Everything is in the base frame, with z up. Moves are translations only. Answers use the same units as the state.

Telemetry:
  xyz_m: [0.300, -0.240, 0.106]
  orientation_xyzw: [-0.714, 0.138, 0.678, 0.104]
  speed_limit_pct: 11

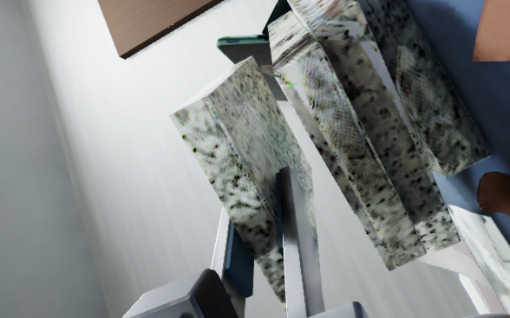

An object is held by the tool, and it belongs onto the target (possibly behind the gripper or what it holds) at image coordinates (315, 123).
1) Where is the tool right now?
[0.300, -0.240, 0.106]
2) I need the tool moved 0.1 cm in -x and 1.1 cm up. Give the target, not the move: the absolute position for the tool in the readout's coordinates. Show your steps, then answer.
Now at [0.300, -0.240, 0.106]
Move by [-0.001, 0.000, 0.011]
x: 0.300 - 0.001 = 0.299
y: -0.240 + 0.000 = -0.240
z: 0.106 + 0.011 = 0.117
=> [0.299, -0.240, 0.117]
